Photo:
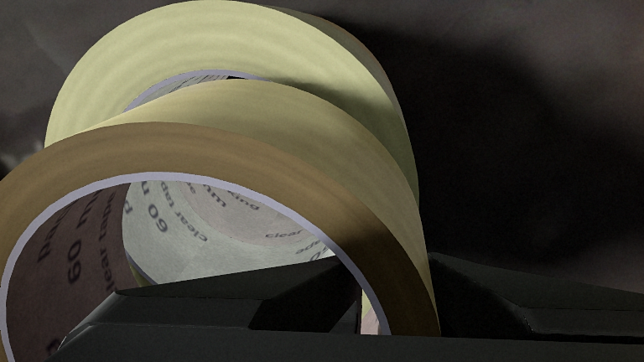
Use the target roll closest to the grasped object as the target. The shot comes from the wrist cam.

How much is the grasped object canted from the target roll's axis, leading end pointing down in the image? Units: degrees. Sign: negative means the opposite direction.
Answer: -2

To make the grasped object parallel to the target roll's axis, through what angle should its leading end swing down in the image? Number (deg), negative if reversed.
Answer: 2

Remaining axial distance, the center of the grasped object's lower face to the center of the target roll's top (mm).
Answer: 8 mm

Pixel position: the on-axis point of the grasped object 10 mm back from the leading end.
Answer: (241,268)

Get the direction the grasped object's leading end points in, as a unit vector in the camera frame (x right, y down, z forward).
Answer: [0.12, -0.35, 0.93]

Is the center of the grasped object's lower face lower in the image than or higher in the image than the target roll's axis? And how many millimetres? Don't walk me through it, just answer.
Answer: 11 mm lower

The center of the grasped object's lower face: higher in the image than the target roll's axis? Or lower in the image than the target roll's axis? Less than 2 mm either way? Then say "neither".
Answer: lower

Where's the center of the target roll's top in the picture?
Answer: (224,203)

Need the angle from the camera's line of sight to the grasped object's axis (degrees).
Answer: 32

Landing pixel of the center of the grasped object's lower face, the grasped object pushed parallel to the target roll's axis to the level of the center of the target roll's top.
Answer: (257,238)

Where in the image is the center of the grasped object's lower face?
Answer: (250,250)

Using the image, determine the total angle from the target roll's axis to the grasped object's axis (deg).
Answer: 2
